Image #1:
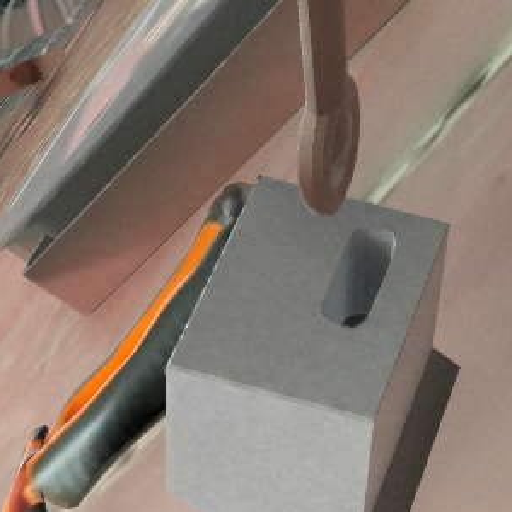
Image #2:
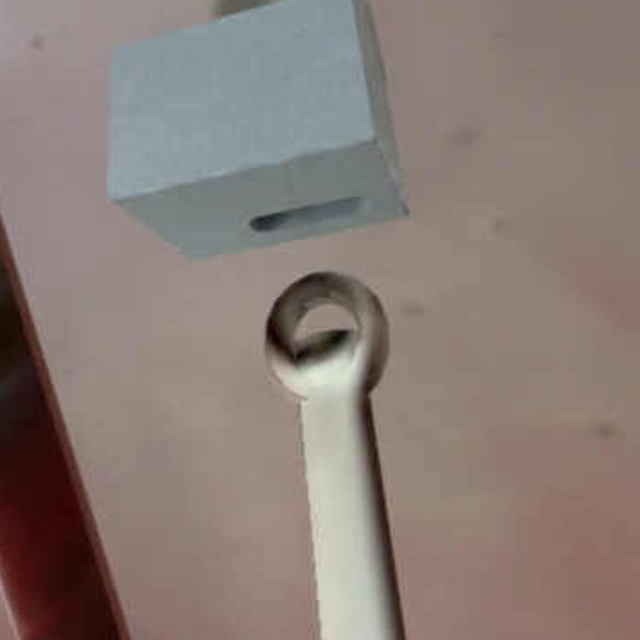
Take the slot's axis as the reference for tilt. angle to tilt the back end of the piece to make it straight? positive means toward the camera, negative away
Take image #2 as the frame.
-7°

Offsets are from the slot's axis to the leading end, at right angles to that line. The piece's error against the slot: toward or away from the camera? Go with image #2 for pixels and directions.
Toward

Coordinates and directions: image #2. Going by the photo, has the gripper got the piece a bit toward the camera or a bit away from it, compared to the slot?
A bit toward the camera, 7 mm.

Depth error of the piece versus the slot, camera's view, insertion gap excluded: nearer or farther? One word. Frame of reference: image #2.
nearer
